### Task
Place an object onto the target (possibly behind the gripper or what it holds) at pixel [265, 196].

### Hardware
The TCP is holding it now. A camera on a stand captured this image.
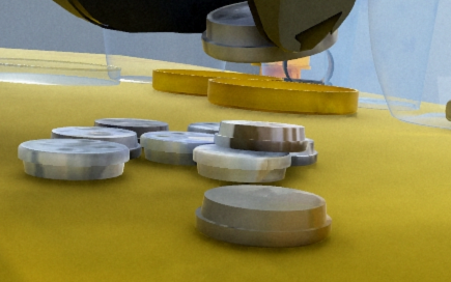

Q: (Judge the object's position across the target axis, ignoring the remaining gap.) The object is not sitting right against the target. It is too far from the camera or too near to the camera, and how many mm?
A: Too far from the camera, by 7.1 mm.
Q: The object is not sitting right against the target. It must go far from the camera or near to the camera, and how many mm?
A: Near to the camera, by 7.1 mm.
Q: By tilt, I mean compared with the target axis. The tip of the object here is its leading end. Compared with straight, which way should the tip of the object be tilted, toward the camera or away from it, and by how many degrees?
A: Toward the camera, 15°
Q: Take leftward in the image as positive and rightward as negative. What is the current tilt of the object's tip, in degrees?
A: -9°
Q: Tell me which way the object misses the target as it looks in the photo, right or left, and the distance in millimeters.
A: Left, 0.6 millimeters
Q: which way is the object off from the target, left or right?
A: left
